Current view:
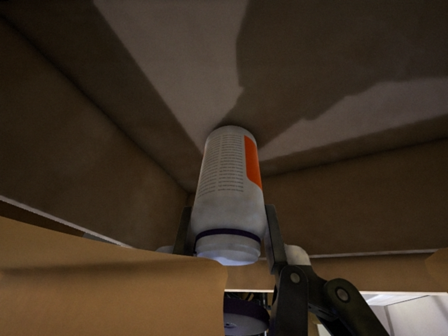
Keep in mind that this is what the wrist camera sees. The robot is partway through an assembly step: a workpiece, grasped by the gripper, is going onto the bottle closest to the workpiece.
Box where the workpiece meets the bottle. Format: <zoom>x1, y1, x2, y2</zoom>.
<zoom>140, 196, 280, 336</zoom>
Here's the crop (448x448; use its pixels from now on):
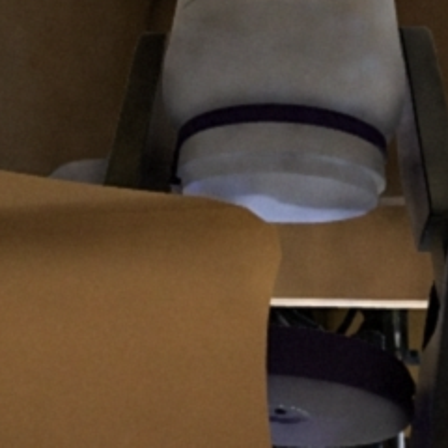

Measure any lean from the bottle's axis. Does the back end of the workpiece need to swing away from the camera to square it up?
Yes

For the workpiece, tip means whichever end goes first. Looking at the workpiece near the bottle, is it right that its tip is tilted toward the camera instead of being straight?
No

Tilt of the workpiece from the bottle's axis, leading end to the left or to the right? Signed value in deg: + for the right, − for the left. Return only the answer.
+0.4

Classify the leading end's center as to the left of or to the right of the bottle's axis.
right

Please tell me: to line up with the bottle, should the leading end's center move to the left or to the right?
left

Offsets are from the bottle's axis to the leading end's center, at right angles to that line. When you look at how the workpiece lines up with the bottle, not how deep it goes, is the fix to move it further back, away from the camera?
No
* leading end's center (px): (279, 372)
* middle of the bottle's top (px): (279, 202)
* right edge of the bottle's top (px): (379, 207)
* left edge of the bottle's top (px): (181, 196)
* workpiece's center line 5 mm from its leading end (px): (277, 416)
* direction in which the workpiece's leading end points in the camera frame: [0.06, -0.56, 0.82]
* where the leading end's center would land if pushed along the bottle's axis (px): (284, 206)
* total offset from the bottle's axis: 3 mm
